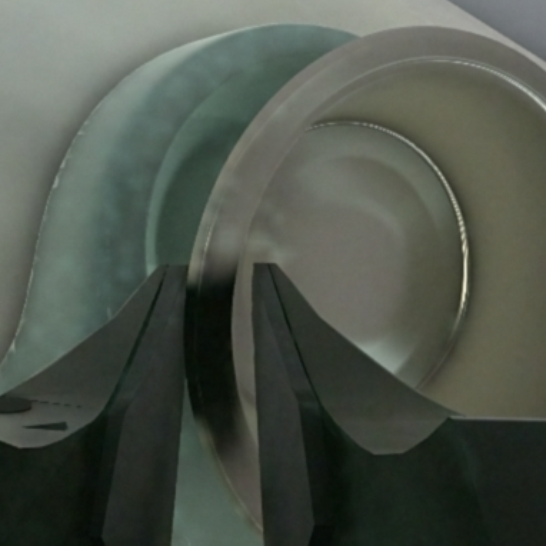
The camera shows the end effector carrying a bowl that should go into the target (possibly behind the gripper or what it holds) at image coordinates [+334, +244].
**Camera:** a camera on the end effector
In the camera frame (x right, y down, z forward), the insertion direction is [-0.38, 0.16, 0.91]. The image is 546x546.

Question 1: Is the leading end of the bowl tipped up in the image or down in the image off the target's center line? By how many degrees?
7.2 degrees up
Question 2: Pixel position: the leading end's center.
(346, 273)
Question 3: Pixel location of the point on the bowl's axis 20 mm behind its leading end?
(388, 286)
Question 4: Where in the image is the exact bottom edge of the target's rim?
(333, 458)
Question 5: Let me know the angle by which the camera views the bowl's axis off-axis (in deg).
35.3
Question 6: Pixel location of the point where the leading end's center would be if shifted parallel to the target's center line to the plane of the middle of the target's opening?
(332, 272)
